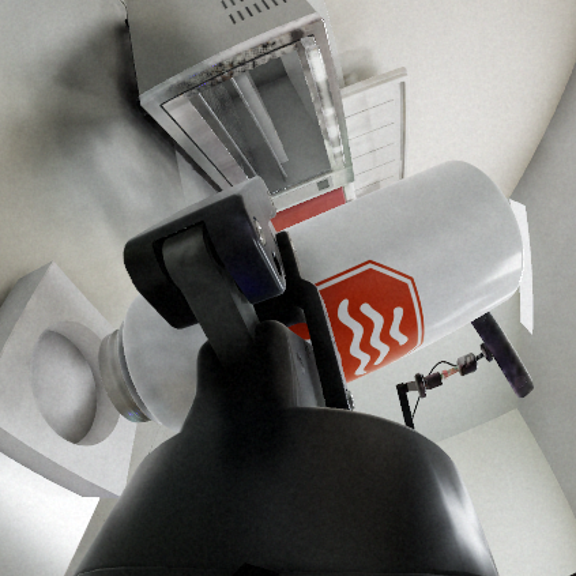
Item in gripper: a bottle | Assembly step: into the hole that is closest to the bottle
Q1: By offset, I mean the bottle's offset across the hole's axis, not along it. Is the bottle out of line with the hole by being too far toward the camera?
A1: No
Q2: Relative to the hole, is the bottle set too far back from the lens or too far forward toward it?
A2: Too far back from the lens, 16.2 mm.
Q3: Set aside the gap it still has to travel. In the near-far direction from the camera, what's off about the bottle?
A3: It's too far from the camera.
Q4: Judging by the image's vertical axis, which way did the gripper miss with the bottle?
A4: Down
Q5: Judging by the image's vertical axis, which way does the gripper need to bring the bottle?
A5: Up
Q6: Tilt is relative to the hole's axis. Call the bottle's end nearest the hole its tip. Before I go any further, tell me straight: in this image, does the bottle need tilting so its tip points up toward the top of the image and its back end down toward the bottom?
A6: Yes
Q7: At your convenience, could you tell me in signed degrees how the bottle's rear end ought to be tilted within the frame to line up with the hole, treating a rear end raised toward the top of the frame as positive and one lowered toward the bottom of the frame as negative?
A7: -4°
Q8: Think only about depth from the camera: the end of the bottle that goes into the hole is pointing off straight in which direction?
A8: Toward the camera
